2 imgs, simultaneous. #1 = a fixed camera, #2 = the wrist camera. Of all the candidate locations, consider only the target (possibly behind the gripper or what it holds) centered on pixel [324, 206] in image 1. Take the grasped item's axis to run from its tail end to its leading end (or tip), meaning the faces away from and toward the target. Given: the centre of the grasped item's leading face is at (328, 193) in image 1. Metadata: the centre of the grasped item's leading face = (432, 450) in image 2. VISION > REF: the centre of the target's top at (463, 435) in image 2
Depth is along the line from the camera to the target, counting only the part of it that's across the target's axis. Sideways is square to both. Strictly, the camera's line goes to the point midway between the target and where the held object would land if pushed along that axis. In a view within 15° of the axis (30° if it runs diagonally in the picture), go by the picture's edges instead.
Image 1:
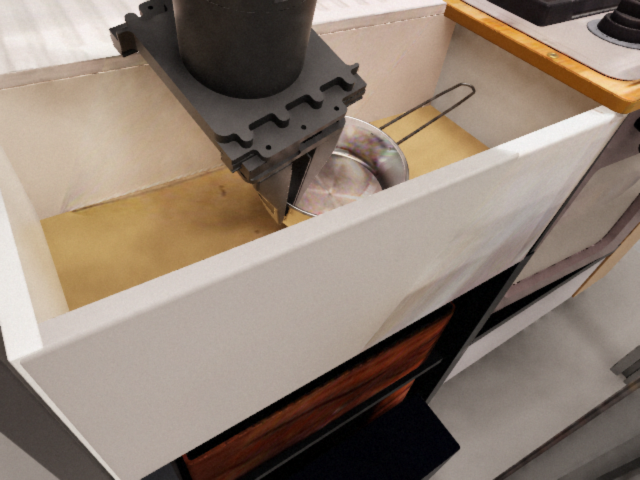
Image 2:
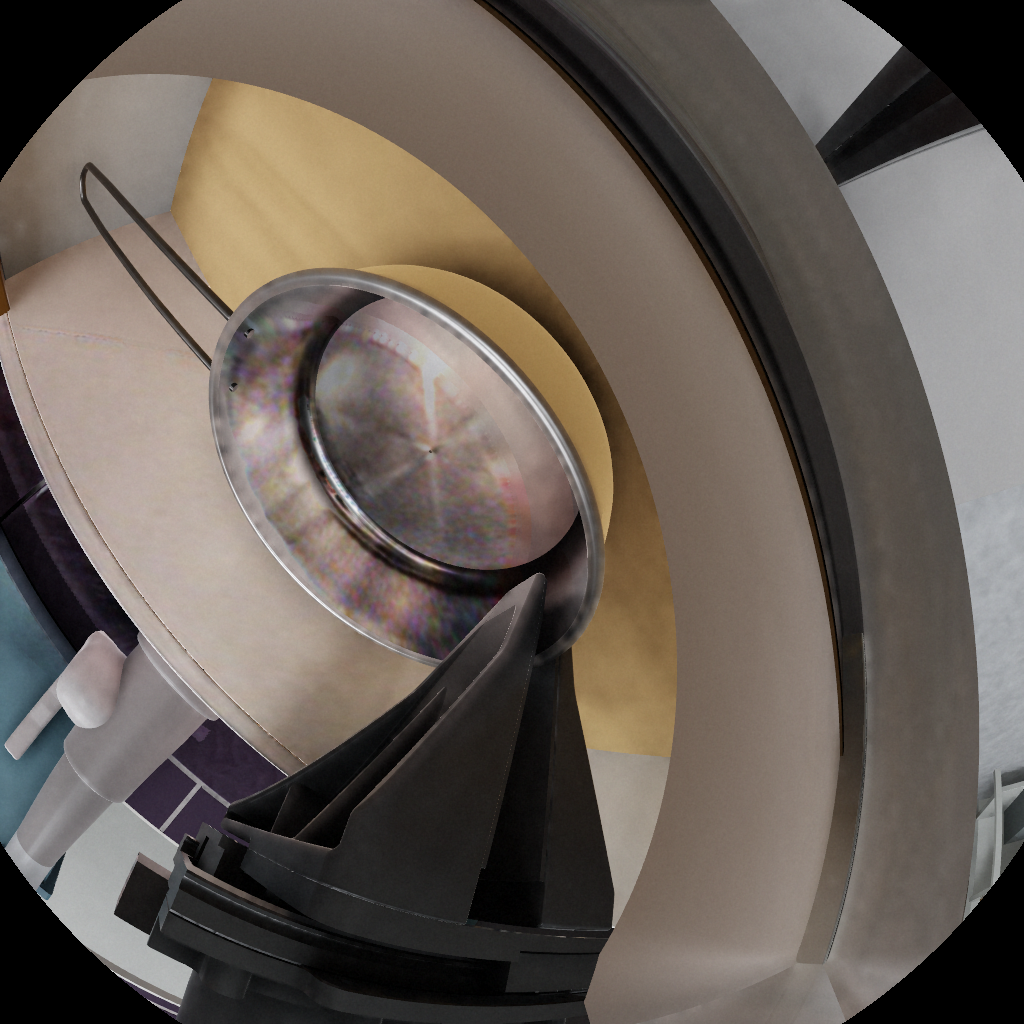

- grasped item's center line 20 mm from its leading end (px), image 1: (332, 173)
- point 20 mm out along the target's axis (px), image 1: (327, 185)
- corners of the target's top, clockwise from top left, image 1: (38, 219), (429, 103), (555, 196), (105, 422)
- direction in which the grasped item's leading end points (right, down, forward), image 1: [-0.11, 0.58, 0.80]
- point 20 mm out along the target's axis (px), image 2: (418, 473)
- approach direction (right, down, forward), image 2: [0.47, -0.57, 0.67]
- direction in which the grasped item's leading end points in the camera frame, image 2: [0.37, -0.58, 0.73]
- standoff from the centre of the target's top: 11.9 mm
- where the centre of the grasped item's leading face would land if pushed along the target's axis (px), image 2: (458, 429)
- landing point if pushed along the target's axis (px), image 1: (327, 205)

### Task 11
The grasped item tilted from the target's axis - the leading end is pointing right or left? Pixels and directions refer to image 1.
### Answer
left

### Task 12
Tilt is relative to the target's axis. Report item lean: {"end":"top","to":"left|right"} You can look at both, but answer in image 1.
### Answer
{"end":"top","to":"right"}

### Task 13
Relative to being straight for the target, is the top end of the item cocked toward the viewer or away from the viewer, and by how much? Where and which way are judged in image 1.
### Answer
Toward the viewer, 6.3°

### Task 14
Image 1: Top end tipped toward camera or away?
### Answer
toward

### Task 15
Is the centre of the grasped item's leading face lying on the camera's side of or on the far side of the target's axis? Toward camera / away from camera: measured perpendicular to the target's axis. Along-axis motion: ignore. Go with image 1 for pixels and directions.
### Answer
far side

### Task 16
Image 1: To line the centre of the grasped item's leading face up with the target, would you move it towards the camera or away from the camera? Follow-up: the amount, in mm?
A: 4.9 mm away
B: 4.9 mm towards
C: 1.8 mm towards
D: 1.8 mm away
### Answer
C
